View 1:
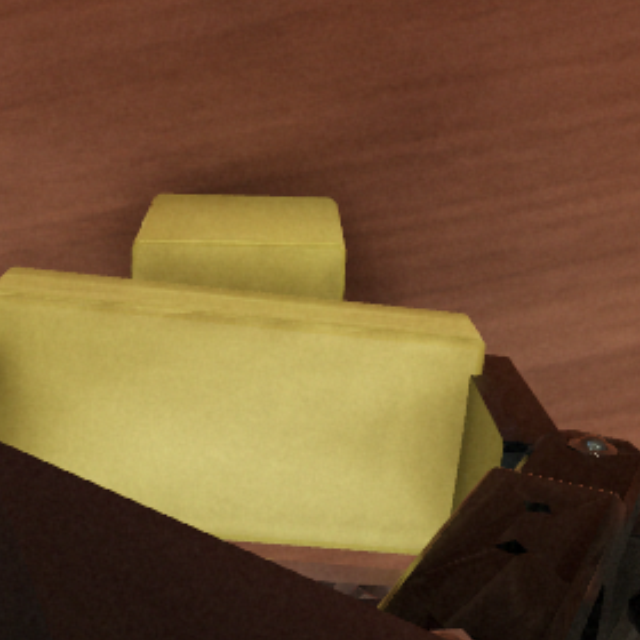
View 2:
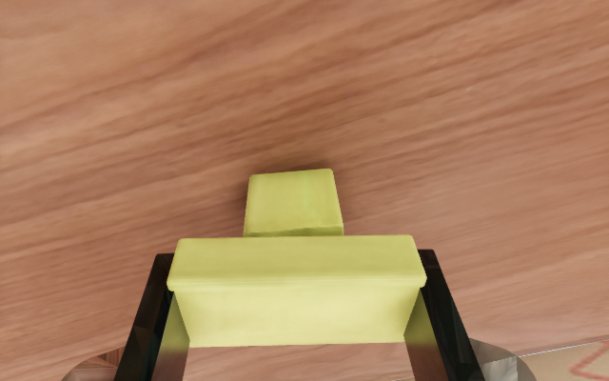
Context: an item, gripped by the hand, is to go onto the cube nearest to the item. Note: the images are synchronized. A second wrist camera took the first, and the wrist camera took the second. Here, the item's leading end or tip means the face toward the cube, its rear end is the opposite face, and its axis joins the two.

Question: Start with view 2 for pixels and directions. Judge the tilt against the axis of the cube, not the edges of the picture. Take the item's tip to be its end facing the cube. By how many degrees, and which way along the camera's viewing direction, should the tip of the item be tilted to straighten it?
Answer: 4° away from the camera
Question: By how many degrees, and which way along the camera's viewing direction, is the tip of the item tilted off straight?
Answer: 4° toward the camera
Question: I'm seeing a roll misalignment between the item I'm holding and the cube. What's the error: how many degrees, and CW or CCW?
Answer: 5° CW
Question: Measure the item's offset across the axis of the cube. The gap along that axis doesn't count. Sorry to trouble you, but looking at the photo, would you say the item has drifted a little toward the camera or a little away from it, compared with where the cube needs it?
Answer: toward
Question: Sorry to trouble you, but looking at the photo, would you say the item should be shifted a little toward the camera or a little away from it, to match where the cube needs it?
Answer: away
